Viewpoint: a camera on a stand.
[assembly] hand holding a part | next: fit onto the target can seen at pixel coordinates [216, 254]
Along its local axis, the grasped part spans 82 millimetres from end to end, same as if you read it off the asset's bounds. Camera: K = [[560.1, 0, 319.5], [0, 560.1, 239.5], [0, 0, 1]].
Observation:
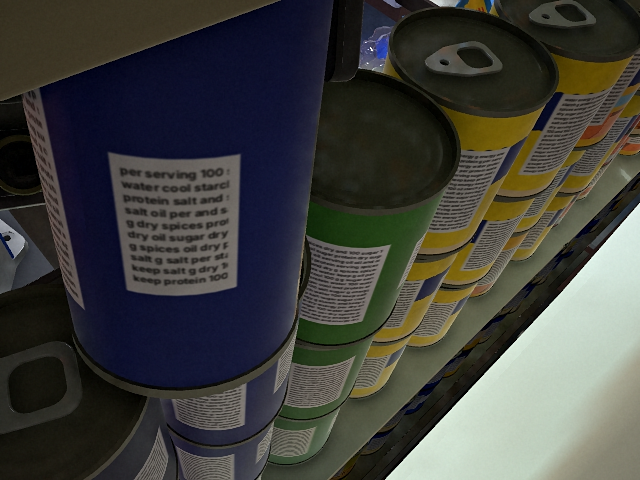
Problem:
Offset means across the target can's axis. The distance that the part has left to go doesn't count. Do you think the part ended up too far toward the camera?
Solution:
Yes
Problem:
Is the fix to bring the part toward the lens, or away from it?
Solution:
Away from the lens, 19.9 mm.
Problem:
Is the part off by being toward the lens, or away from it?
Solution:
Toward the lens, 19.9 mm.
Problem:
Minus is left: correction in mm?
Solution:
7.4 mm
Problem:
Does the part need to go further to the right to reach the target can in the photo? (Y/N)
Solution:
Y
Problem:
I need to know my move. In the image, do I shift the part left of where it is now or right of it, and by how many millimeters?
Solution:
Right of it, 7.4 mm
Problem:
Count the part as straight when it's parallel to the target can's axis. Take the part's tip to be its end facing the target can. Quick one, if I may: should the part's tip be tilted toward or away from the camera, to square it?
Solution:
Away
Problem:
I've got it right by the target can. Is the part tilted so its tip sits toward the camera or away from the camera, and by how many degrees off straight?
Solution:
Tip toward the camera, 14°
